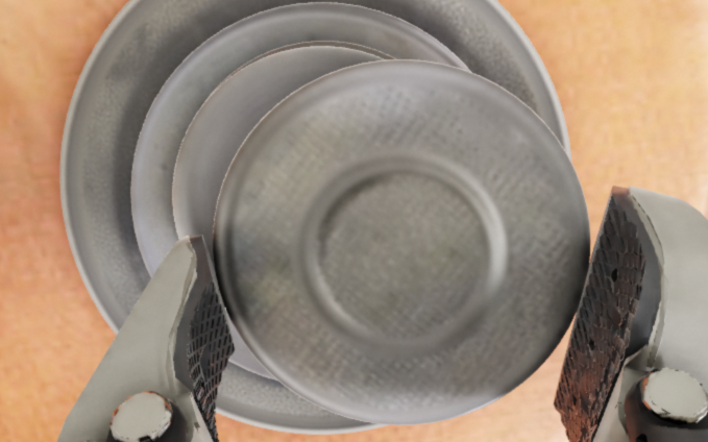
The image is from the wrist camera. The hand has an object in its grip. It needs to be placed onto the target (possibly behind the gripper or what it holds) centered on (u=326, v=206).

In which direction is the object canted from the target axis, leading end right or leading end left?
Right
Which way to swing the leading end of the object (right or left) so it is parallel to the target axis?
Left
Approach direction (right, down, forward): [-0.04, -0.21, 0.98]
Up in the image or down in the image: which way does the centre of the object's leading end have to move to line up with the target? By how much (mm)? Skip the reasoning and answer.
Up, 6 mm
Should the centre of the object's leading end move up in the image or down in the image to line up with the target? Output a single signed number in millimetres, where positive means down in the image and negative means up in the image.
-6
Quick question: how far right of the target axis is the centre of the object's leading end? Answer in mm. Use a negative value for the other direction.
+16
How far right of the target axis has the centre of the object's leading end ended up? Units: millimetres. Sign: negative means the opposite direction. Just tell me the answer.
+16
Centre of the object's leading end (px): [399, 254]
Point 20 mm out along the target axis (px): [322, 218]
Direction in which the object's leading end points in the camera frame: [0.03, -0.28, 0.96]
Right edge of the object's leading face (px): [587, 256]
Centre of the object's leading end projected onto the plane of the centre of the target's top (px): [391, 229]
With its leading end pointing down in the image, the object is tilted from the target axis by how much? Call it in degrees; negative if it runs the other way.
-4
